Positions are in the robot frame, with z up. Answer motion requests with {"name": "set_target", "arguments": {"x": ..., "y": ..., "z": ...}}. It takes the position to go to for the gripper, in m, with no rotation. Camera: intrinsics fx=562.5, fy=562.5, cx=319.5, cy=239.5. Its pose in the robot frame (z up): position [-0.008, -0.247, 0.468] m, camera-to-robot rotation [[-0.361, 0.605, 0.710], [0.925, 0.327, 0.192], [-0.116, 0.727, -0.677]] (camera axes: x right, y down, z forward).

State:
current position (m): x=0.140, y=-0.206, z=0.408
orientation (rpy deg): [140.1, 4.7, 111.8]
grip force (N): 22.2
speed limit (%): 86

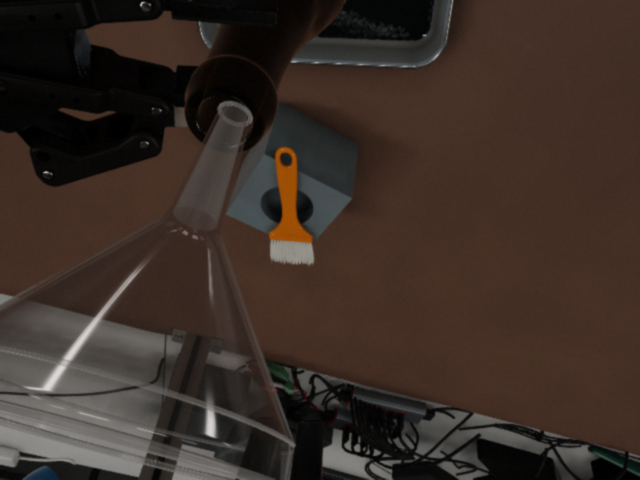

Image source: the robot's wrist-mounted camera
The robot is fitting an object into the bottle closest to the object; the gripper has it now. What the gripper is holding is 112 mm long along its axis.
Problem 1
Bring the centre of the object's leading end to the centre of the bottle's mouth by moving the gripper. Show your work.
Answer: Now at x=0.140, y=-0.206, z=0.408
Move by x=0.008, y=-0.003, z=-0.002
x: 0.140 + 0.008 = 0.148
y: -0.206 - 0.003 = -0.209
z: 0.408 - 0.002 = 0.406
So: {"name": "set_target", "arguments": {"x": 0.148, "y": -0.209, "z": 0.406}}
